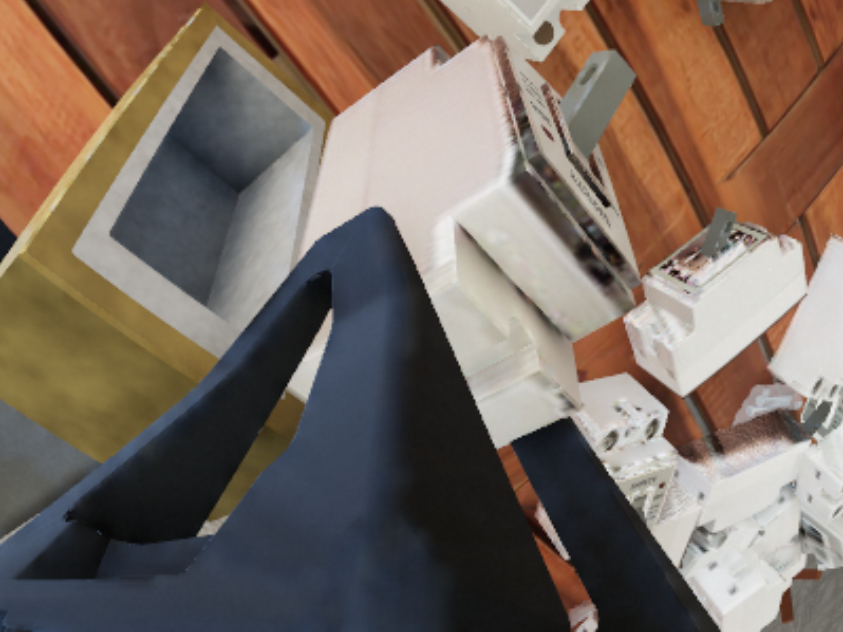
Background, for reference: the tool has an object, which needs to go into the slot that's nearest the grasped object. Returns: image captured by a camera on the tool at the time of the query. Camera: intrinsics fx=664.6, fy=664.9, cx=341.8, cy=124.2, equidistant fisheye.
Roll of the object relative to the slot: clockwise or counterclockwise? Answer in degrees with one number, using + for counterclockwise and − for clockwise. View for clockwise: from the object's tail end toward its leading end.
-1

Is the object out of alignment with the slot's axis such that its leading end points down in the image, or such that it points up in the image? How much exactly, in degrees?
Up, 3 degrees

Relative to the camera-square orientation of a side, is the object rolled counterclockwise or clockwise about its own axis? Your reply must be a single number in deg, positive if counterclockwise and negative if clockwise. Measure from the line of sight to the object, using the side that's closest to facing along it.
33
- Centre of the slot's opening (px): [240, 172]
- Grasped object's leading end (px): [368, 275]
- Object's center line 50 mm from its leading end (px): [578, 140]
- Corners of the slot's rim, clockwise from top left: [219, 46], [320, 133], [273, 354], [107, 235]
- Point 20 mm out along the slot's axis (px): [301, 117]
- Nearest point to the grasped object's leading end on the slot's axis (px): [274, 140]
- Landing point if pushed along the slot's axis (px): [328, 302]
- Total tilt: 3 degrees
